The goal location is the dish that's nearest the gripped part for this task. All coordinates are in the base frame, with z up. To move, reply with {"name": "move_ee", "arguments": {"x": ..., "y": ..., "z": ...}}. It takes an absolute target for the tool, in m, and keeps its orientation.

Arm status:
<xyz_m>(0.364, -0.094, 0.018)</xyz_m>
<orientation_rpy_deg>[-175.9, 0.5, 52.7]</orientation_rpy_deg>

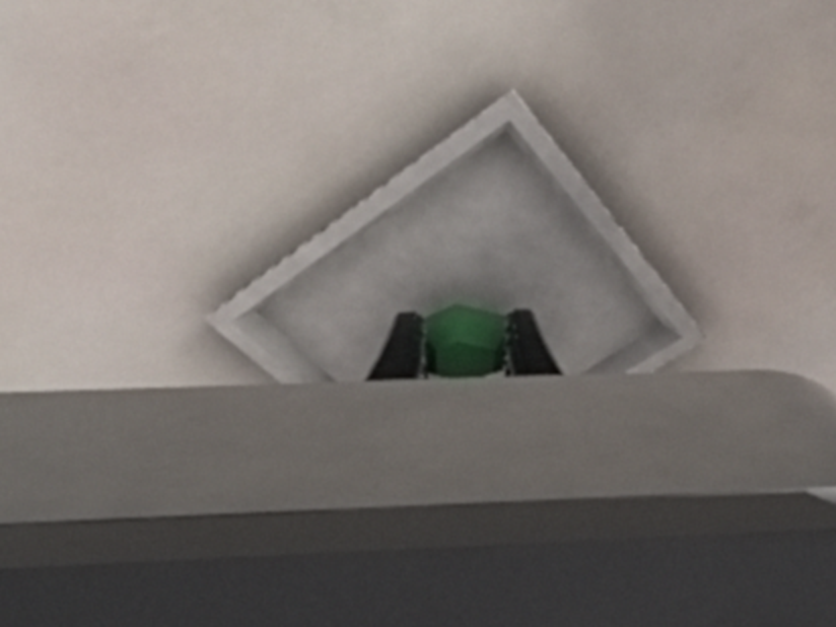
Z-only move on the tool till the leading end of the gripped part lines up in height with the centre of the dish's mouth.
{"name": "move_ee", "arguments": {"x": 0.364, "y": -0.094, "z": 0.013}}
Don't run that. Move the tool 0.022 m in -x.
{"name": "move_ee", "arguments": {"x": 0.342, "y": -0.094, "z": 0.018}}
